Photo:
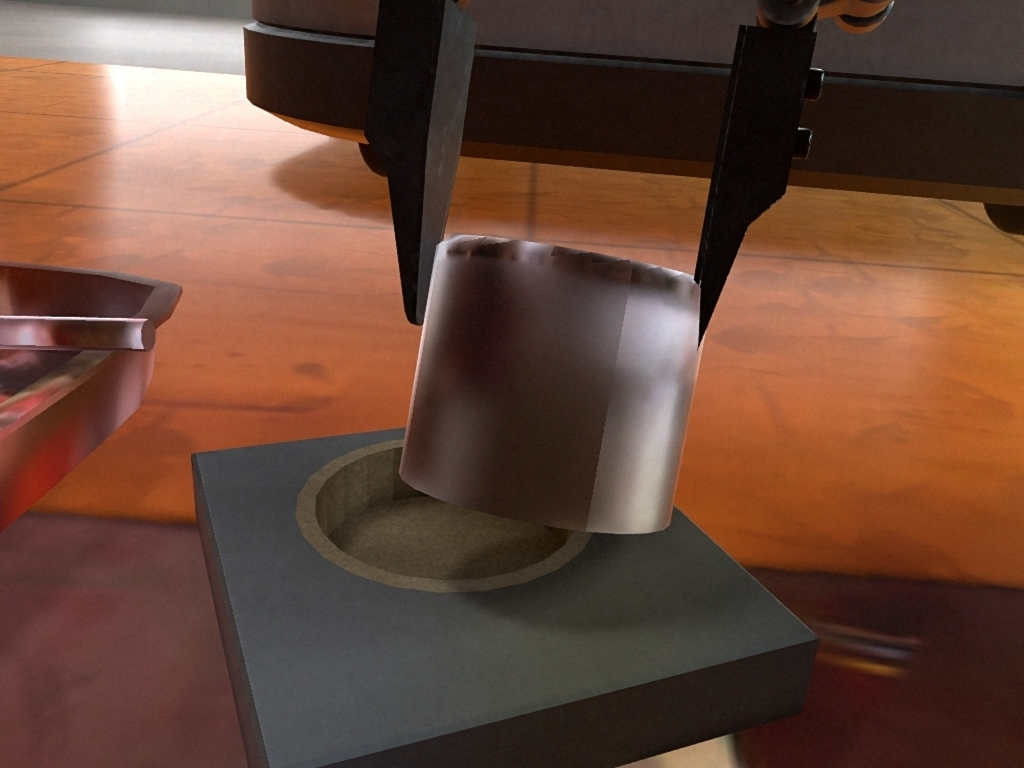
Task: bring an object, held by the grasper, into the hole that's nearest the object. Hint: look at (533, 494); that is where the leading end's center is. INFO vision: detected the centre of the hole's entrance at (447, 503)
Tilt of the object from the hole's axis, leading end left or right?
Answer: left
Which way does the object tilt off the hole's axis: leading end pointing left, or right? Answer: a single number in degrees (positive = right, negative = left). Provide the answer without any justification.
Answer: -6
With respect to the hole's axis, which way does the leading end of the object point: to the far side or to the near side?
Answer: near side
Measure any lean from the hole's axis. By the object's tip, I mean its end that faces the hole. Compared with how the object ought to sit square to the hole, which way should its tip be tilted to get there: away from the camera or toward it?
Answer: Away from the camera
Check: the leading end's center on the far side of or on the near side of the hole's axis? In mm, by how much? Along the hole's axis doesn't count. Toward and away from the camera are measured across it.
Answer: near side, 10.5 mm
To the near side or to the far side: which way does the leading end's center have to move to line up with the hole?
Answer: far side
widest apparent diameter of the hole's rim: 263 px
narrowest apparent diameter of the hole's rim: 136 px
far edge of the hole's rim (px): (455, 444)
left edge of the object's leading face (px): (398, 471)
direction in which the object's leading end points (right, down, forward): [-0.18, 0.98, 0.07]
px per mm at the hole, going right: 4.8
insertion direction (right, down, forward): [-0.06, 0.92, 0.39]
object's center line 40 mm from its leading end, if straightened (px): (550, 298)
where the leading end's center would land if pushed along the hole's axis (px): (530, 535)
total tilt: 20°
